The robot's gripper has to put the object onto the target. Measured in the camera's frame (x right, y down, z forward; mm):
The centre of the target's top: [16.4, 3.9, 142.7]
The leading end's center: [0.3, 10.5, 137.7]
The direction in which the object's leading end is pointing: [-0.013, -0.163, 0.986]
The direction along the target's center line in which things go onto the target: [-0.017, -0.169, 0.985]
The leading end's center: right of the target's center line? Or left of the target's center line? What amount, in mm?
left, 16.2 mm
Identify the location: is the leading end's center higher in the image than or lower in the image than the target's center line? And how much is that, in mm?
lower, 5.6 mm
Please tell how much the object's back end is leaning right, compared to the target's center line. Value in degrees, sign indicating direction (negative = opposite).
0
